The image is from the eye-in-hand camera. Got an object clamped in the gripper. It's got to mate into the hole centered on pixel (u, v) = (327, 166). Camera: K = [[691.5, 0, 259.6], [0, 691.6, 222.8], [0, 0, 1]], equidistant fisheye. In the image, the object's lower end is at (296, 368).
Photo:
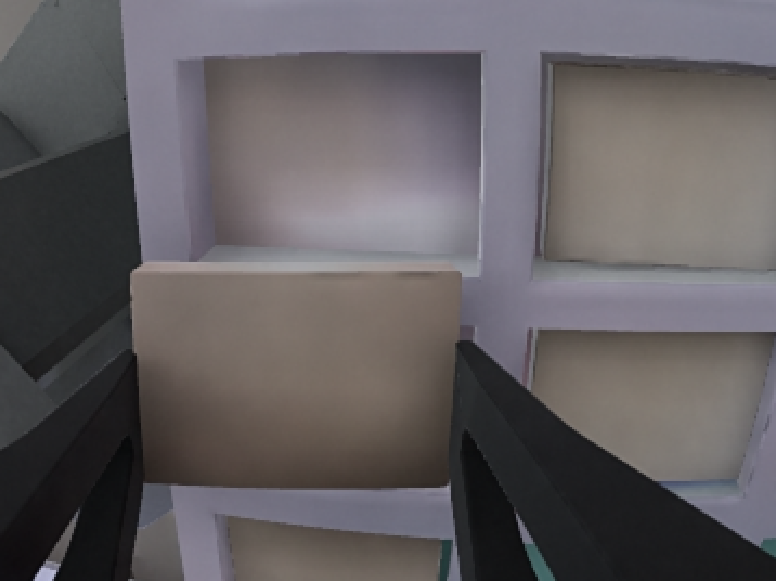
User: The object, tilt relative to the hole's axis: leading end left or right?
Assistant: Left

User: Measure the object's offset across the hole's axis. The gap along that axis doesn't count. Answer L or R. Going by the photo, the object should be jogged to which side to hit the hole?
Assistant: R

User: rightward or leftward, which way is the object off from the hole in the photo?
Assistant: leftward

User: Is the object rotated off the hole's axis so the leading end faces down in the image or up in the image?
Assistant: Down

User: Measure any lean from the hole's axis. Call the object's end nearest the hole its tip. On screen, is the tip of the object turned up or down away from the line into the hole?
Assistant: down

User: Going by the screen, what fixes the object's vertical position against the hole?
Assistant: Bring it higher

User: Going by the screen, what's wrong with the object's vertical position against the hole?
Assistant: It's low

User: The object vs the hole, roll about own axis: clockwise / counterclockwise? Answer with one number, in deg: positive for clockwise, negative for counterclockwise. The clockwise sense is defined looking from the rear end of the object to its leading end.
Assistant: 1
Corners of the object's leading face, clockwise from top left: (144, 261), (450, 261), (439, 463), (154, 460)
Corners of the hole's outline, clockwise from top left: (175, 59), (485, 51), (480, 279), (191, 266)
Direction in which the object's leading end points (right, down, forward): [0.08, -0.10, 0.99]
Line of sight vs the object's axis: 18°
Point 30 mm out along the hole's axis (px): (287, 209)
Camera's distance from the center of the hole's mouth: 12.6 cm
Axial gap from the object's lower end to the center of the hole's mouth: 18 mm
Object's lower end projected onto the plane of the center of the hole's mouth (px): (317, 327)
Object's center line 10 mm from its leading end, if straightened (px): (281, 396)
